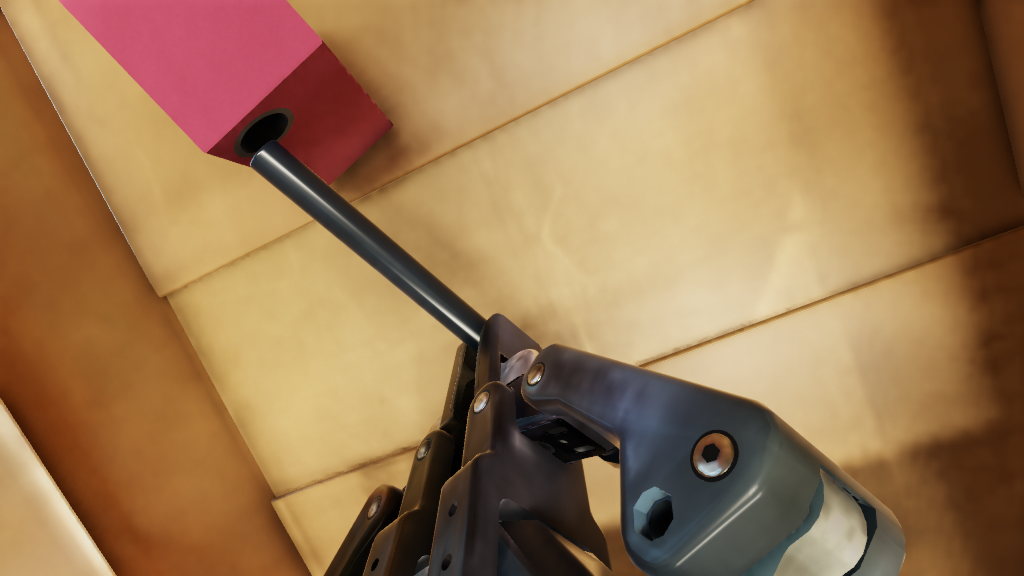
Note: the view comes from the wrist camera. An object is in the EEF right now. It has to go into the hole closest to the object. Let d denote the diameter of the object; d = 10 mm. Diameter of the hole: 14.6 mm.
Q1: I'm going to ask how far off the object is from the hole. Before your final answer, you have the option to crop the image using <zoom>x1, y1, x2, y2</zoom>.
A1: <zoom>180, 70, 370, 260</zoom>
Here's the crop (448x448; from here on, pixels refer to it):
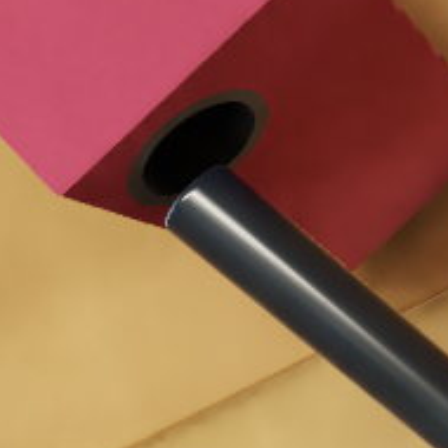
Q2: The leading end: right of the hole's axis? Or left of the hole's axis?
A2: left
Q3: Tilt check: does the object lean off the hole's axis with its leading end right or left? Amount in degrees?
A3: left, 7°
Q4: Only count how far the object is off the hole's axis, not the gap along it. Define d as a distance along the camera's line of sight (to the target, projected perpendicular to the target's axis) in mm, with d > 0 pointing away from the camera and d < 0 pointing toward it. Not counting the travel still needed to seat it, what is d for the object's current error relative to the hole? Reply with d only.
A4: 2.2
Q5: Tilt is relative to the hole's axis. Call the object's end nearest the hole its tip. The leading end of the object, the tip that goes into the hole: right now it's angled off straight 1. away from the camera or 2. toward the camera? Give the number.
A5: 2
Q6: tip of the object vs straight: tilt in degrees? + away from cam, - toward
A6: -9°
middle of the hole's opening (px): (200, 149)
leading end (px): (195, 196)
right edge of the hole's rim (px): (252, 109)
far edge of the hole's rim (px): (220, 171)
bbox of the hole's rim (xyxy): [142, 101, 254, 194]
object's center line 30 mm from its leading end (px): (408, 374)
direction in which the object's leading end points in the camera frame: [-0.72, -0.64, -0.25]
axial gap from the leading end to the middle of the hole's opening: 2.7 mm
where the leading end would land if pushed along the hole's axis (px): (178, 177)
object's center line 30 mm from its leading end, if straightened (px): (380, 392)
